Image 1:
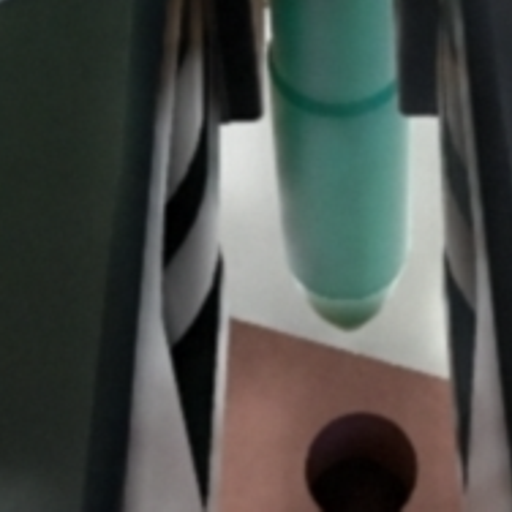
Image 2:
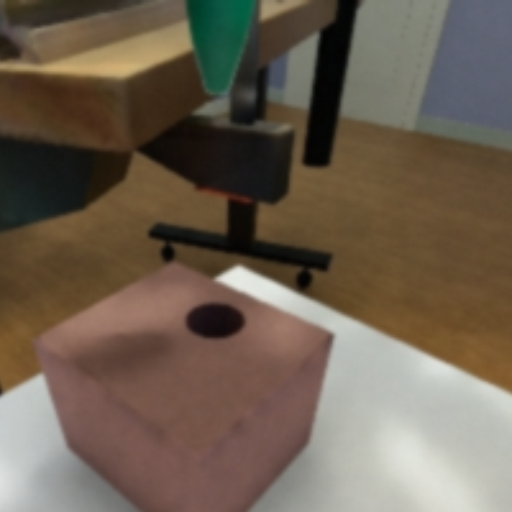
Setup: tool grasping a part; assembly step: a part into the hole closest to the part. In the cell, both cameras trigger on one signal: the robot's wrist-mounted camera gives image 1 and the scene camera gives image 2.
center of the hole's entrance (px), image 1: (361, 468)
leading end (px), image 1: (348, 315)
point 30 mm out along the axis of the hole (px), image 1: (368, 376)
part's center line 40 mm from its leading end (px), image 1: (339, 68)
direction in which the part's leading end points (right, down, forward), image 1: [-0.02, 0.62, 0.78]
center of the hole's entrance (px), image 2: (215, 320)
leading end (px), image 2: (217, 93)
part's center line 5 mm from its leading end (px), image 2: (218, 48)
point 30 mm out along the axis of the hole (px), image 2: (217, 140)
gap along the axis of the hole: 34.8 mm
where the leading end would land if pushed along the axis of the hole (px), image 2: (214, 307)
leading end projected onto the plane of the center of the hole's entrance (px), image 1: (343, 429)
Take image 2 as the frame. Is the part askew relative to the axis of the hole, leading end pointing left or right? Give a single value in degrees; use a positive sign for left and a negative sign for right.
1
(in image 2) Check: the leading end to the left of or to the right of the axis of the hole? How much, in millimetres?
left, 0.1 mm
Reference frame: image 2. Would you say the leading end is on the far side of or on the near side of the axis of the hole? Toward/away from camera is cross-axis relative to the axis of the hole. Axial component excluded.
far side
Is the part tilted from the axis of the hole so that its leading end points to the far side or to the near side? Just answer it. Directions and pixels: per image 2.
near side
